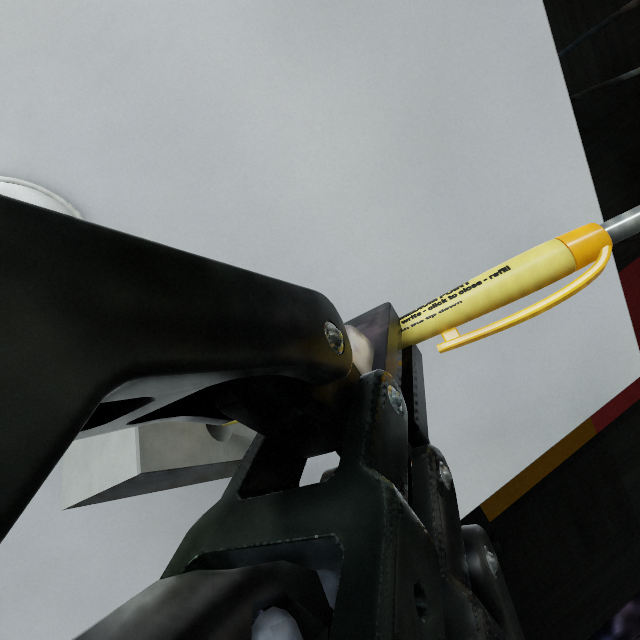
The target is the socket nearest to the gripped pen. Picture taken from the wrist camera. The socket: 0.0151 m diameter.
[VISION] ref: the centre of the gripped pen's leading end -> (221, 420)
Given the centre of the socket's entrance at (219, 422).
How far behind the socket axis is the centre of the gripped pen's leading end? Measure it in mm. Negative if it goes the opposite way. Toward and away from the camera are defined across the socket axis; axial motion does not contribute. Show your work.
Leading end at (221, 420), socket at (219, 422)
Gap along the axis ≈ 4.8 mm
Pushed straight in, it lands at (212, 425)
Its miss has a component of 7.8 px toward the viewer
Scale that way ≈ 1.84 px/mm
Offset = 7.8 / 1.84 = 4.2 mm
So: -4.2
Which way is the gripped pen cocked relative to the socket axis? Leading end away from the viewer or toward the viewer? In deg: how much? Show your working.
Leading end at (221, 420)
50 mm back along its center line: (335, 366)
If it were straight, that would be at (335, 365)
The difference has a component of 0.8 px toward the viewer
At about 0.98 px/mm, that's 0.8 / 0.98 = 0.8 mm
Its tail end leans asin(0.8 / 50) = 1° that way, so its leading end points away from the viewer
So: Away, 1°
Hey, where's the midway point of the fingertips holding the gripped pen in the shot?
(375, 340)
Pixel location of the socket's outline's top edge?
(212, 404)
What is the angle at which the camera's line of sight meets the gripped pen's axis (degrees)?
49°
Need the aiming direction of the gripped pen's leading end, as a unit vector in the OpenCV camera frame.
[-0.83, 0.46, 0.32]
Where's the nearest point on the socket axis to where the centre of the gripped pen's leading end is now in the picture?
(228, 417)
